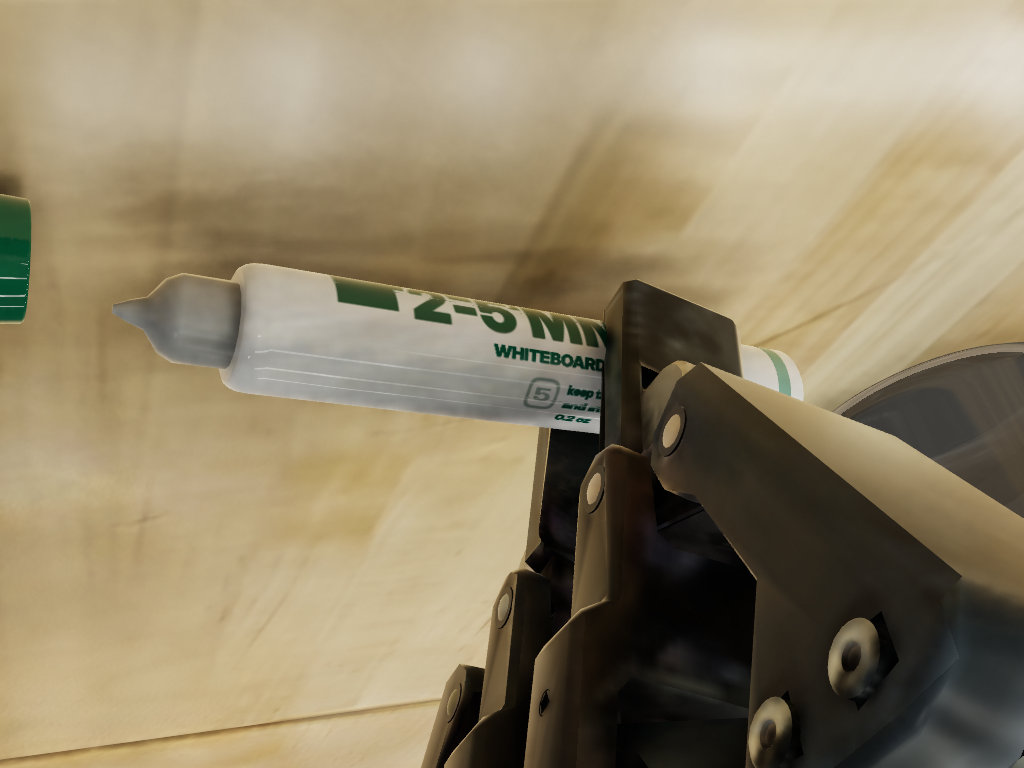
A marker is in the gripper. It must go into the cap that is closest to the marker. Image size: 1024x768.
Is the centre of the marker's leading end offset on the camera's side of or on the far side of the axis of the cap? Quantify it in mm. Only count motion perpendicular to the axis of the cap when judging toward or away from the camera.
far side, 1.6 mm

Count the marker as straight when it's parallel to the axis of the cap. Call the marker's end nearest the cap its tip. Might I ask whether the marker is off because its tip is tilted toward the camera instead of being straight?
No

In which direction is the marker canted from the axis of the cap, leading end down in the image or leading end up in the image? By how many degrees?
up, 4 degrees

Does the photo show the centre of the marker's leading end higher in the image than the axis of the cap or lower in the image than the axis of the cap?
lower

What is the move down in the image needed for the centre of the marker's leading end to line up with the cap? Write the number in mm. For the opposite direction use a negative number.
-5.0
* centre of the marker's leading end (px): (112, 308)
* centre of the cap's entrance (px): (26, 261)
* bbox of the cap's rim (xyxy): [21, 205, 31, 318]
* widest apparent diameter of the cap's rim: 113 px
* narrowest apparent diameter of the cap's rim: 8 px
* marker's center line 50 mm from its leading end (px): (468, 358)
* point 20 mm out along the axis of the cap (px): (194, 276)
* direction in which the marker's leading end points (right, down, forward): [-0.89, -0.12, -0.44]

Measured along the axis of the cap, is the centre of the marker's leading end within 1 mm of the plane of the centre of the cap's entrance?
no
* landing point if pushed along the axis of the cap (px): (23, 302)
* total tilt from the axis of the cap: 5 degrees
